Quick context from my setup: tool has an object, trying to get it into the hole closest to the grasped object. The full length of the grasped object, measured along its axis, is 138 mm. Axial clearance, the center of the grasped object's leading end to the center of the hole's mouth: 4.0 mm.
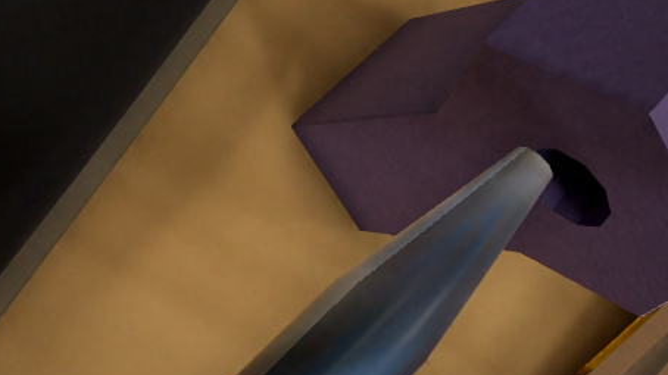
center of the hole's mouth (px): (567, 188)
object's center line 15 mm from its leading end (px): (419, 285)
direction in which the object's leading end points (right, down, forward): [0.67, -0.67, 0.32]
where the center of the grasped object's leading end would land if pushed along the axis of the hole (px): (561, 134)
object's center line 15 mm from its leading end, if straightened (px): (425, 279)
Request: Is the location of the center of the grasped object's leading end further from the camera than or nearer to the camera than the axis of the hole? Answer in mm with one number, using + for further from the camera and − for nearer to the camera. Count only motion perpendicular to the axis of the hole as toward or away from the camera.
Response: -6
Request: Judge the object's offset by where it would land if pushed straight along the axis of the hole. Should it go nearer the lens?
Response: No
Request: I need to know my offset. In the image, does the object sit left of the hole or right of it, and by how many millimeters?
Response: Left of it, 4 mm
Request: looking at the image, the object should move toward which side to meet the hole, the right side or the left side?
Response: the right side
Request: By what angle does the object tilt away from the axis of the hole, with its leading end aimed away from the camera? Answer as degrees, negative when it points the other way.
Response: -8
